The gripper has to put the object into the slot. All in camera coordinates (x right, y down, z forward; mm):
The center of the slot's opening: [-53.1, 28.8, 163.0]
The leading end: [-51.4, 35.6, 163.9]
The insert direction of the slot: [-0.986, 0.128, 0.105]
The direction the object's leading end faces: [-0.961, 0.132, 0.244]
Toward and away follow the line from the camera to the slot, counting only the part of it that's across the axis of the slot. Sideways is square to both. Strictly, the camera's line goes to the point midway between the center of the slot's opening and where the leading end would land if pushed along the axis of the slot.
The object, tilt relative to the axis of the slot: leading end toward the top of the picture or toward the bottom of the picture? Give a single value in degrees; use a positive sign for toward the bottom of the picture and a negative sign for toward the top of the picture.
-1
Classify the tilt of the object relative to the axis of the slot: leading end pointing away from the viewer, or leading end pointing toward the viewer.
Away
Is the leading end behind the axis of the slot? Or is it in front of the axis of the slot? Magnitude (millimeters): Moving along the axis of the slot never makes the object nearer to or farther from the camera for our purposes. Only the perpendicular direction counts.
Behind, 2.1 mm
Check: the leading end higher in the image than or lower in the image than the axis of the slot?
Lower
